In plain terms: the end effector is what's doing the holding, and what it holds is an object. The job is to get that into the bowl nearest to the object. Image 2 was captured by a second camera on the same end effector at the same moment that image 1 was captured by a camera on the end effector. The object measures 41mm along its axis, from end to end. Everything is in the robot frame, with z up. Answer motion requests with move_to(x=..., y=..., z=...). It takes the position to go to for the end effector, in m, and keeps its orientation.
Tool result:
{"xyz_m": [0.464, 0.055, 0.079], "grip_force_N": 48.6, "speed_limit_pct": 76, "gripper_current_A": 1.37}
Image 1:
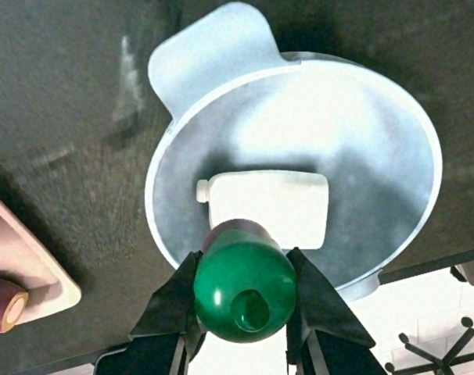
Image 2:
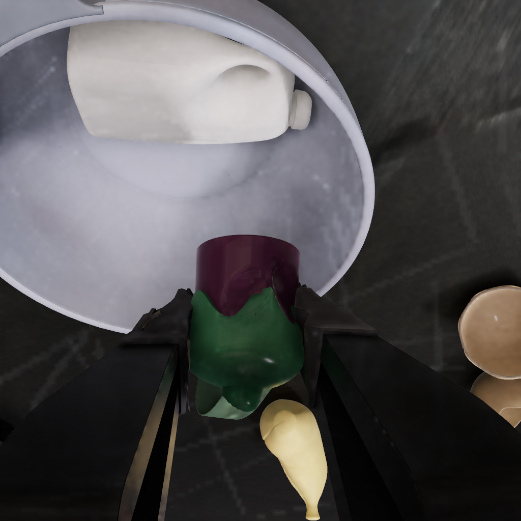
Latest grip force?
48.6 N
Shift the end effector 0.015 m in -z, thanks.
move_to(x=0.464, y=0.055, z=0.064)
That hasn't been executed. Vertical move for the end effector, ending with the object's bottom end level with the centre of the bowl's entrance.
move_to(x=0.464, y=0.055, z=0.062)
